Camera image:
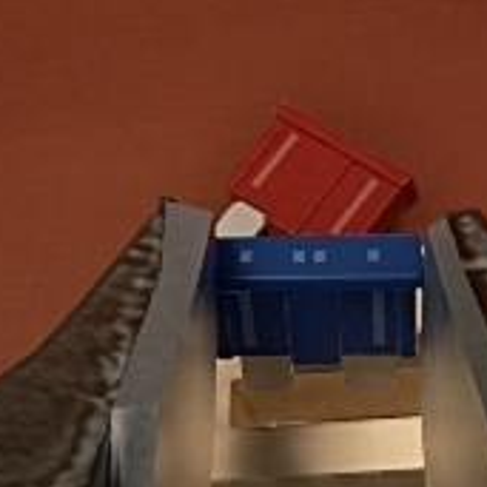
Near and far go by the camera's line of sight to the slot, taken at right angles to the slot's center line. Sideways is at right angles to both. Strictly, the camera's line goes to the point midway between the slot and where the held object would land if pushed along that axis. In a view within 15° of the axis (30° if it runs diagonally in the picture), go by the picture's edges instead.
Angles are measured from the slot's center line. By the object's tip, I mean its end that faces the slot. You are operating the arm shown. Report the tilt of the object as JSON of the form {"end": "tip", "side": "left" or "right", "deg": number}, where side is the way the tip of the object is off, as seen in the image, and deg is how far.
{"end": "tip", "side": "left", "deg": 11}
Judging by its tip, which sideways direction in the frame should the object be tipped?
Right
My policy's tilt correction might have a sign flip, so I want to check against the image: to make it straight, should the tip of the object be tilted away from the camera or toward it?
The tip should be tilted away from the camera.
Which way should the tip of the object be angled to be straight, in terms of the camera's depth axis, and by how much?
Away from the camera, 8°
